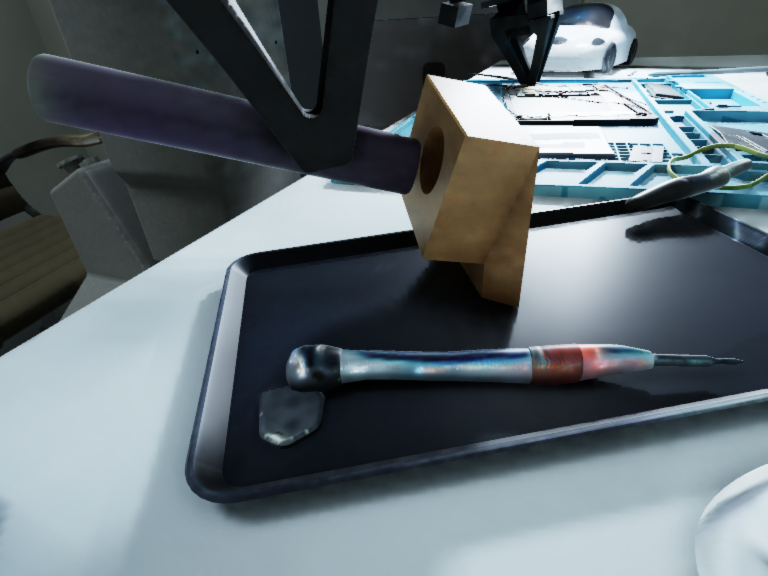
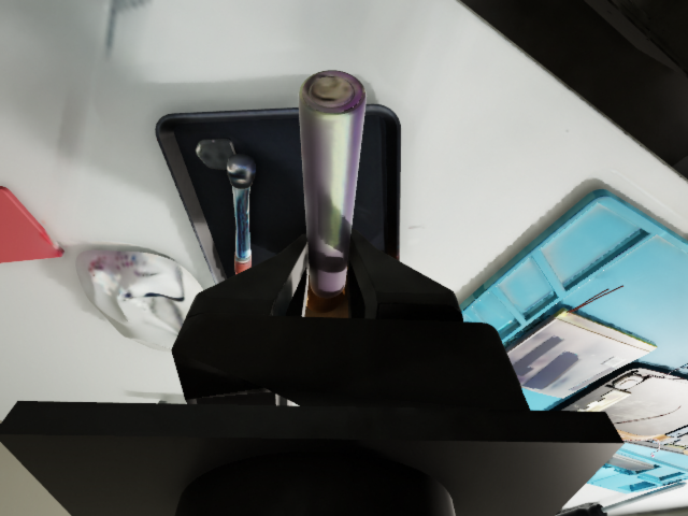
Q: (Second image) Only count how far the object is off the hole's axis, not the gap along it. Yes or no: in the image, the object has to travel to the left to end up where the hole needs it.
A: Yes

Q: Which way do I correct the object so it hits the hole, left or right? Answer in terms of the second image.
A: left

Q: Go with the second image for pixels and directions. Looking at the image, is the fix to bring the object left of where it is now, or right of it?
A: The fix is to bring it left.

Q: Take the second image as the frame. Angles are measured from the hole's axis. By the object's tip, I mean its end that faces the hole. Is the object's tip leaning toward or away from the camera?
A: It's leaning away from the camera.

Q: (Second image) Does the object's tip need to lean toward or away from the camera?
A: It needs to lean toward the camera.

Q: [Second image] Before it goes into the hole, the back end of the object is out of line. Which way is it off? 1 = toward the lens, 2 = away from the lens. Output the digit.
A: 1

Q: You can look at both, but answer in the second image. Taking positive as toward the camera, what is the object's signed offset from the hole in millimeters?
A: -2.7 mm

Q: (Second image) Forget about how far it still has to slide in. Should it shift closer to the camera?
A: Yes

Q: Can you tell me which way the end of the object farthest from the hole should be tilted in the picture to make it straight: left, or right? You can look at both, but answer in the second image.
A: Left
